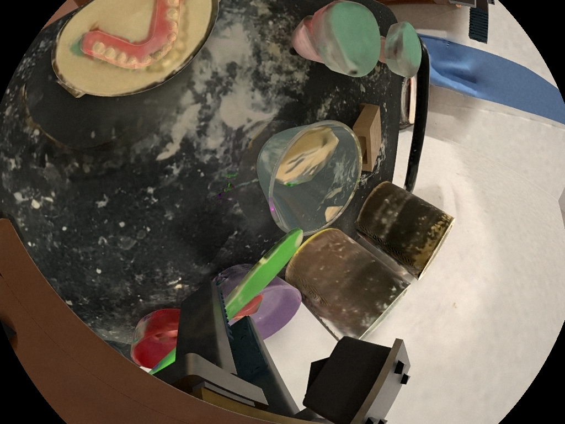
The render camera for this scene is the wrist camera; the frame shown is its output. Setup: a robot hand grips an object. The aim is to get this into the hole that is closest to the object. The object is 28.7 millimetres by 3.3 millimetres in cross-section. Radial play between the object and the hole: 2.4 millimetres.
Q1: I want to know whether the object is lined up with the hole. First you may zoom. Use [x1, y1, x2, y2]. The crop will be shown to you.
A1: [160, 110, 450, 400]
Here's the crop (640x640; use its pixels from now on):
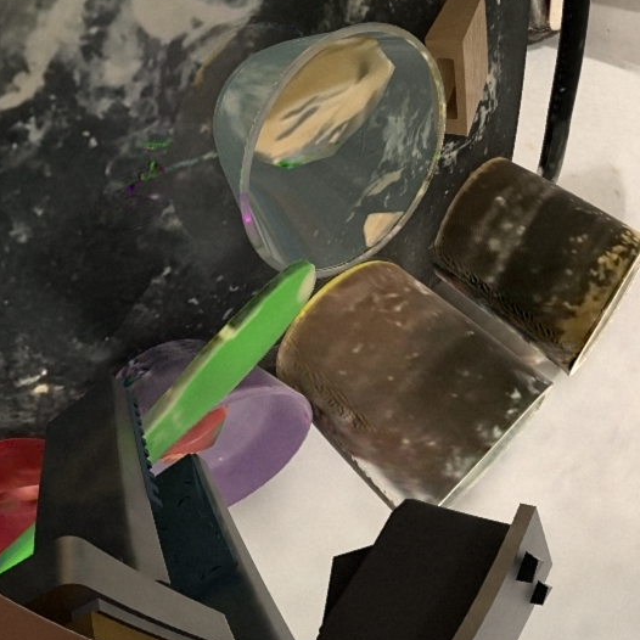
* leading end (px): (312, 271)
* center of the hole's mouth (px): (447, 89)
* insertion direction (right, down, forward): [0.50, -0.72, 0.48]
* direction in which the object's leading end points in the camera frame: [0.65, -0.62, 0.44]
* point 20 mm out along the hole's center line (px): (437, 114)
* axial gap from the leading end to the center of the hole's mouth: 115.5 mm
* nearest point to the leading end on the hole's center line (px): (349, 294)
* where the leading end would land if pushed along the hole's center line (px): (423, 73)

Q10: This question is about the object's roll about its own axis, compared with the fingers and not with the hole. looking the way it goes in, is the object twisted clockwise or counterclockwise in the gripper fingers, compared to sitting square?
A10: clockwise

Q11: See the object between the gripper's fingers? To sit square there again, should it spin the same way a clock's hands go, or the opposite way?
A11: It should spin the opposite way to a clock's hands, by 36°.

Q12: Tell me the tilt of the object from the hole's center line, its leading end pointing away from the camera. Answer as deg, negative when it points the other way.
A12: 0

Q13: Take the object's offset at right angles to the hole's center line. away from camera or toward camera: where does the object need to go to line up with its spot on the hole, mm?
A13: away from camera, 1.8 mm

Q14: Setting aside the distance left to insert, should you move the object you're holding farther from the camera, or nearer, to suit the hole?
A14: Farther

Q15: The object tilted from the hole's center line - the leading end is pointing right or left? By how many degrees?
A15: right, 11 degrees

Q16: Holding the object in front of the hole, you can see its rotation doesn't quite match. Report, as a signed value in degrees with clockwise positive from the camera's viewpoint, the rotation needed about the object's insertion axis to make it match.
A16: -12 degrees
